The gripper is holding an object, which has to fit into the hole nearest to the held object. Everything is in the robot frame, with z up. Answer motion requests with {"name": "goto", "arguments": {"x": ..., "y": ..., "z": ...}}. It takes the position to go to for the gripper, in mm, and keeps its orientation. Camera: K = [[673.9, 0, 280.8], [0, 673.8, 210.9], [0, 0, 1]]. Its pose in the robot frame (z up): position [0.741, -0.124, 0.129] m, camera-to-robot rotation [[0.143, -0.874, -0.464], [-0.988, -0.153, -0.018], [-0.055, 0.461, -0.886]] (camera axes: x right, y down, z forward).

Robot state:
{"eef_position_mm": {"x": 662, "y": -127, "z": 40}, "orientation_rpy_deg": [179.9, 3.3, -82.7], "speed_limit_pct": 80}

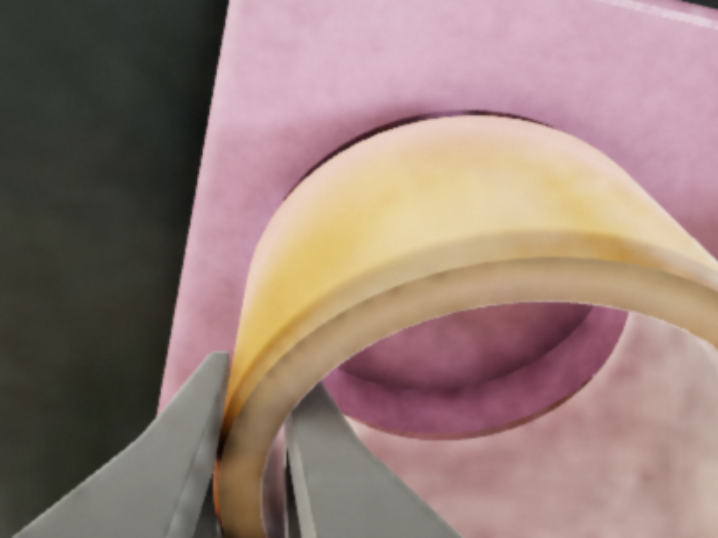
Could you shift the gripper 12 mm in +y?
{"name": "goto", "arguments": {"x": 662, "y": -115, "z": 40}}
